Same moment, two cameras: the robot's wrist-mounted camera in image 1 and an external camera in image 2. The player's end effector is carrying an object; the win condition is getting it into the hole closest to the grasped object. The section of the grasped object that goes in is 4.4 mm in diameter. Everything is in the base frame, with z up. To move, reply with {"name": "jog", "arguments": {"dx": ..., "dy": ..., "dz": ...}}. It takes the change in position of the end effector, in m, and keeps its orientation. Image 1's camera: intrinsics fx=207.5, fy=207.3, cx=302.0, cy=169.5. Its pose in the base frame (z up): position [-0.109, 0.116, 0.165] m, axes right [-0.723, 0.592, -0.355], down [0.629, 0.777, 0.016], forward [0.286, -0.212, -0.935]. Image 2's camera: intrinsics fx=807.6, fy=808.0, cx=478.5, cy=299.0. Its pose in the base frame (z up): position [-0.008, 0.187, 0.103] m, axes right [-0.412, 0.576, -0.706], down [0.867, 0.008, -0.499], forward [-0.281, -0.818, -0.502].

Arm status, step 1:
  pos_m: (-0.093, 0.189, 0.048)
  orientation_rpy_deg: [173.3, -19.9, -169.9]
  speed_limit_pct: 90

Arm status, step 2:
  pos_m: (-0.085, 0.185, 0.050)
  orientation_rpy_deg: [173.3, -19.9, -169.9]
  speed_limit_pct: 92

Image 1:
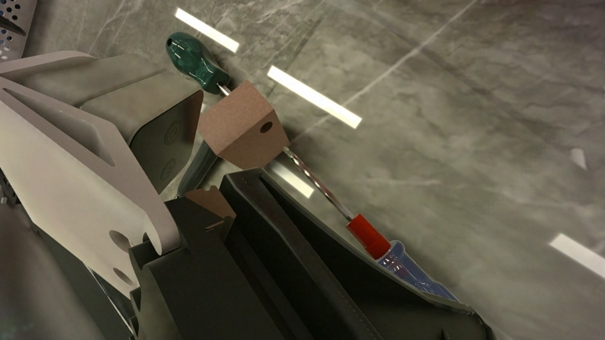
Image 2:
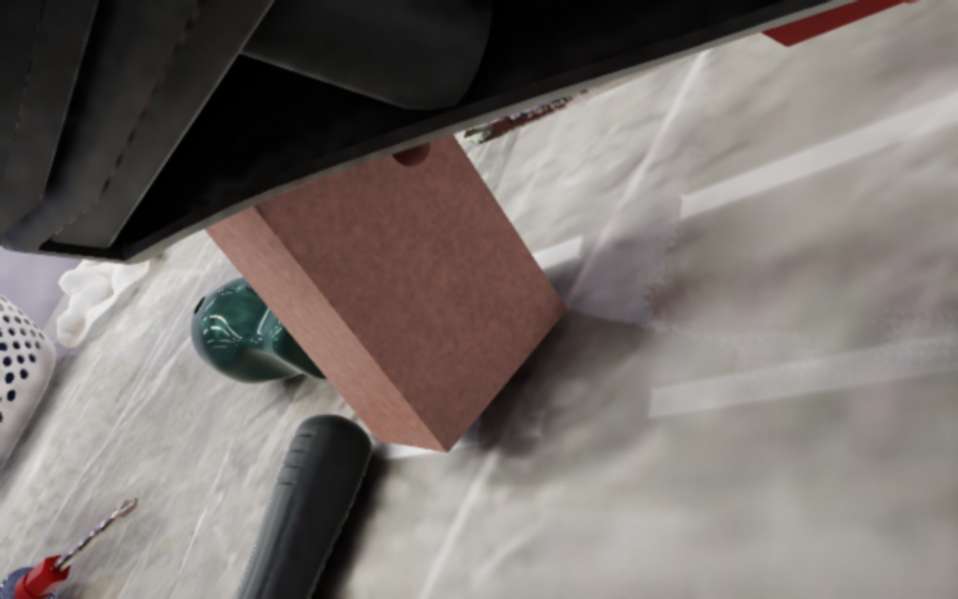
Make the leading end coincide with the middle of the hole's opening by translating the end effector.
{"name": "jog", "arguments": {"dx": 0.000, "dy": -0.016, "dz": 0.003}}

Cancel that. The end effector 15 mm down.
{"name": "jog", "arguments": {"dx": 0.000, "dy": 0.000, "dz": -0.015}}

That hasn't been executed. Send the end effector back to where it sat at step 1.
{"name": "jog", "arguments": {"dx": -0.008, "dy": 0.004, "dz": -0.002}}
